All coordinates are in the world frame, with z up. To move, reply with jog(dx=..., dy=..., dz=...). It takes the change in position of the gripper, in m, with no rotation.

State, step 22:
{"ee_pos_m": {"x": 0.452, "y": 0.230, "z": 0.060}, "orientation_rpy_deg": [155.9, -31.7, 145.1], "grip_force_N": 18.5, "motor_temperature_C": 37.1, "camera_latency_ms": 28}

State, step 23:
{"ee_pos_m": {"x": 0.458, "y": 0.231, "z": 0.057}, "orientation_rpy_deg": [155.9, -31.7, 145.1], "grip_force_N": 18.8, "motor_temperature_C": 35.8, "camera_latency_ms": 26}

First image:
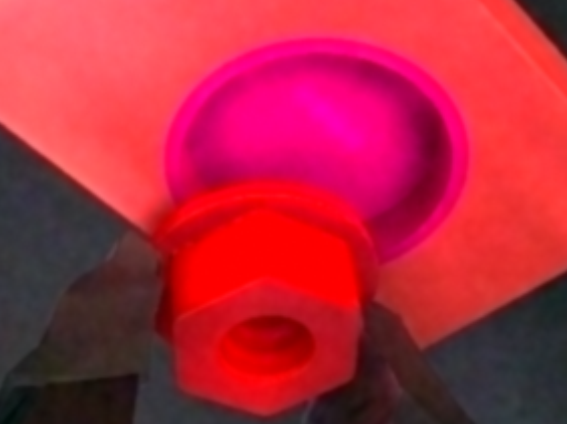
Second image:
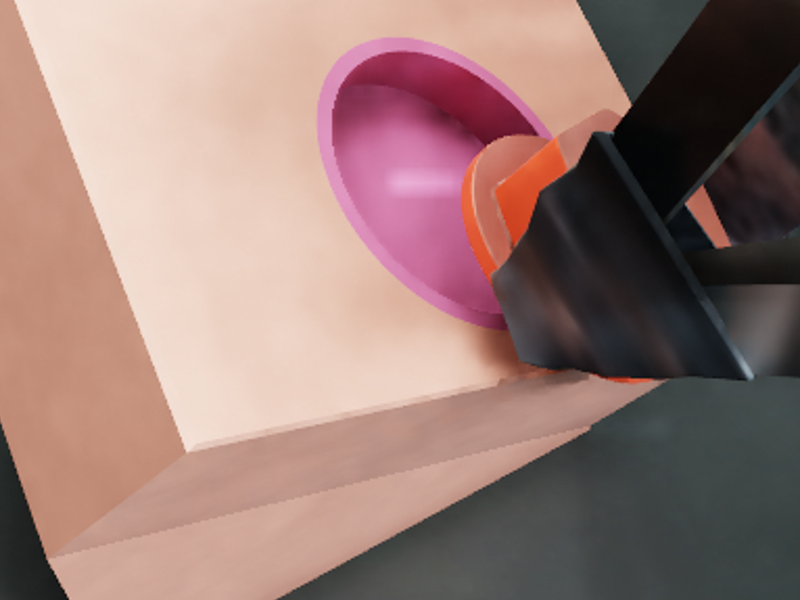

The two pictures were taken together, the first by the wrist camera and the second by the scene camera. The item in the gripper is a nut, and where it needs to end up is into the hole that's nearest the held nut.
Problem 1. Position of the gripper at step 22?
{"x": 0.452, "y": 0.230, "z": 0.060}
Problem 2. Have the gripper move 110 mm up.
jog(dx=0.000, dy=0.000, dz=0.110)
